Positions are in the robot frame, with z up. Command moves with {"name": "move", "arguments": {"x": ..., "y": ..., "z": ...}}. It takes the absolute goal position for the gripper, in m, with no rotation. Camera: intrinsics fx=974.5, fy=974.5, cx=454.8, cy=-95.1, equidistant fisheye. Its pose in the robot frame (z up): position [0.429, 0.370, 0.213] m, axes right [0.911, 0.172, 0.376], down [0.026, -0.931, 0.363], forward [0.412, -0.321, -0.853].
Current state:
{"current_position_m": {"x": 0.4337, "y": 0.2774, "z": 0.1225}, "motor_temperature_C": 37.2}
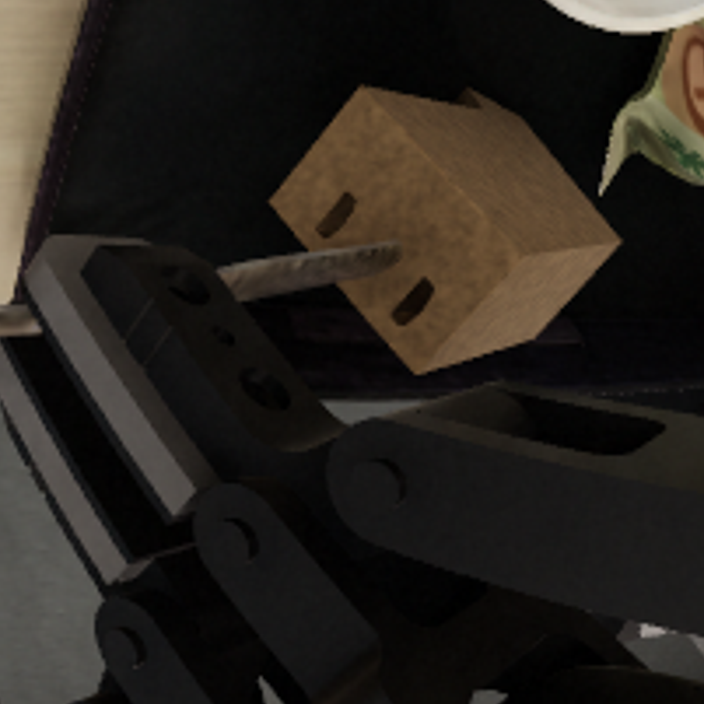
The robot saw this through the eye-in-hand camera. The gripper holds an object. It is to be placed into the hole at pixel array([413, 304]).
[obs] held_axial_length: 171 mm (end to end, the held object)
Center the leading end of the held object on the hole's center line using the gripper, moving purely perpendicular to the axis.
{"name": "move", "arguments": {"x": 0.4349, "y": 0.2713, "z": 0.1304}}
